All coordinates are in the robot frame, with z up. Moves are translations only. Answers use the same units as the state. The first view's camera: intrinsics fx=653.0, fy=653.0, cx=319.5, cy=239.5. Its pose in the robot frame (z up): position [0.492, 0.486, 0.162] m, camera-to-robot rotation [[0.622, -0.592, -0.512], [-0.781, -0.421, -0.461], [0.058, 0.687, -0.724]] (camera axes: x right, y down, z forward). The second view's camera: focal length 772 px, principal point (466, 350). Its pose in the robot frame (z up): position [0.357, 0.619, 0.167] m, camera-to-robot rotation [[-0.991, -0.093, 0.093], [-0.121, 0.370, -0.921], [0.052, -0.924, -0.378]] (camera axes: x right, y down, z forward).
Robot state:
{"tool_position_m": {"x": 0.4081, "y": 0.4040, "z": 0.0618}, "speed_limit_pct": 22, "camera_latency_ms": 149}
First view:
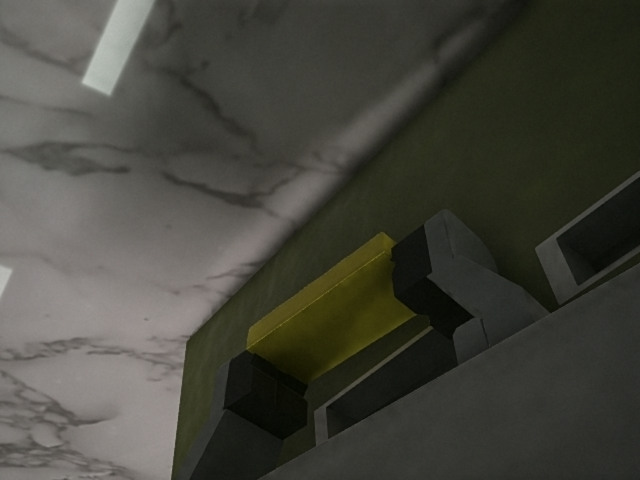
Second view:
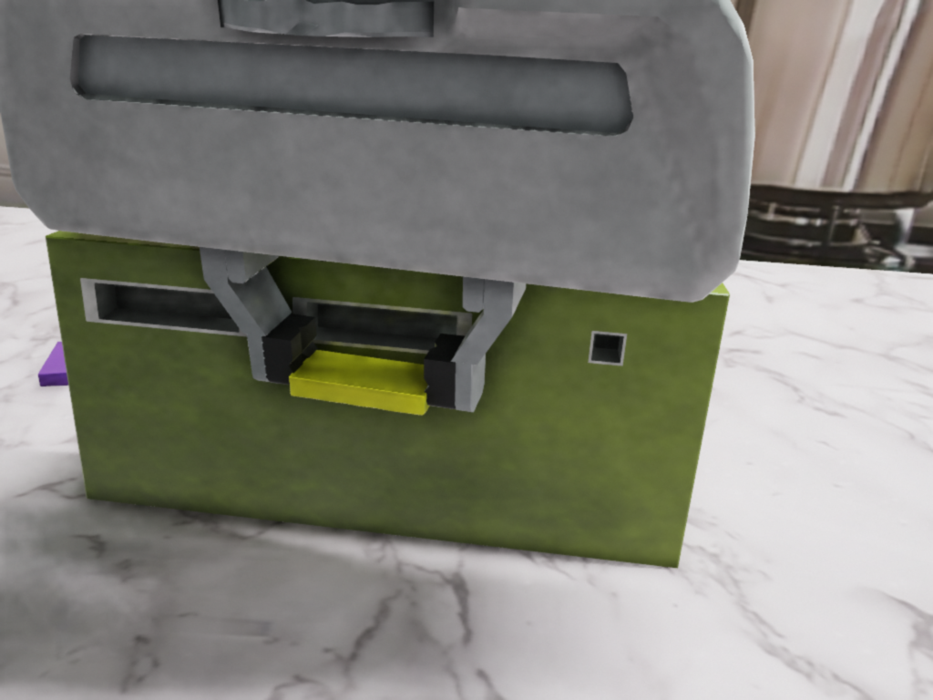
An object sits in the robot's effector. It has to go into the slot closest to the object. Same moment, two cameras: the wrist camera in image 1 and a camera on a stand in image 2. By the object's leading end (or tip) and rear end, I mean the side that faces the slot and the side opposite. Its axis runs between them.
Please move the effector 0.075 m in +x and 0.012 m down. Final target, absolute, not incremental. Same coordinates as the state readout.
{"x": 0.4831, "y": 0.4040, "z": 0.0498}

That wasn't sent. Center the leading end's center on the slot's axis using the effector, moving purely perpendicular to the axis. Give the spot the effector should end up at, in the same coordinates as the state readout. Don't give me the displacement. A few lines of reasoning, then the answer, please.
Now at {"x": 0.4081, "y": 0.4040, "z": 0.0618}
Move by {"x": 0.0004, "y": 0.0000, "z": 0.0114}
x: 0.4081 + 0.0004 = 0.4085
y: 0.4040 + 0.0000 = 0.4040
z: 0.0618 + 0.0114 = 0.0732
So: {"x": 0.4085, "y": 0.4040, "z": 0.0732}
